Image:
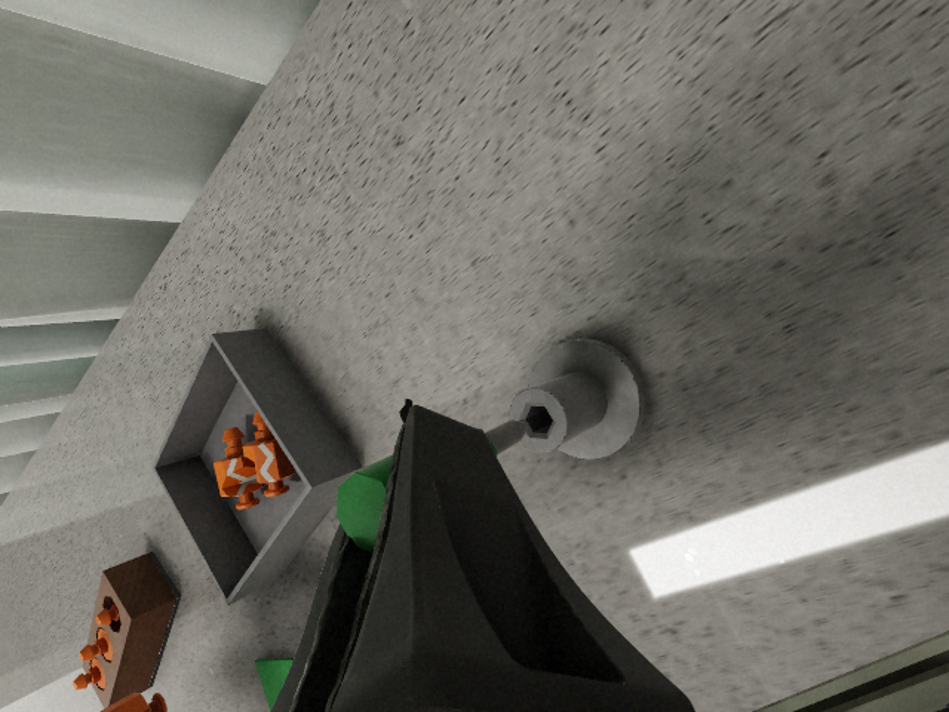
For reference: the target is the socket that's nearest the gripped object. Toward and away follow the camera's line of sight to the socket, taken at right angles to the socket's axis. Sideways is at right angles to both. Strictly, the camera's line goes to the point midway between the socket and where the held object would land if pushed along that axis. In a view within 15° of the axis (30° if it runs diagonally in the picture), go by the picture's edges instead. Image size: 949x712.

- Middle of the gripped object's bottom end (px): (523, 426)
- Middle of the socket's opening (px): (537, 420)
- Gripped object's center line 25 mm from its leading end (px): (483, 448)
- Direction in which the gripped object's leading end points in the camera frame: [0.50, -0.14, 0.85]

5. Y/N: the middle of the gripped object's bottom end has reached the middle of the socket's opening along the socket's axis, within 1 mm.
No
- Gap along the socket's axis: 14 mm
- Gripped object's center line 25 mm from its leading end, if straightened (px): (476, 447)
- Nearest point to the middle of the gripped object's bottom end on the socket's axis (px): (514, 430)
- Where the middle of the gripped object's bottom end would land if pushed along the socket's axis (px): (545, 415)

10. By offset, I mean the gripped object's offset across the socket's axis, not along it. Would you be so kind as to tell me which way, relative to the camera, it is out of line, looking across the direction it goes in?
Toward the camera

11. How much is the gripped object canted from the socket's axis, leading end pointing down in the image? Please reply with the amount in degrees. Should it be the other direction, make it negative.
-2.3

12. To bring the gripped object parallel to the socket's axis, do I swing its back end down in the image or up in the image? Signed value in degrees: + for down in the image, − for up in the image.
-2.3

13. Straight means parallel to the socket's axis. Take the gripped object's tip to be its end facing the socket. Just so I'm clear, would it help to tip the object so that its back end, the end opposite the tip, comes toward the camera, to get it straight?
No

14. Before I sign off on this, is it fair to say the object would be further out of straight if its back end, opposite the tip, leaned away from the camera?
No
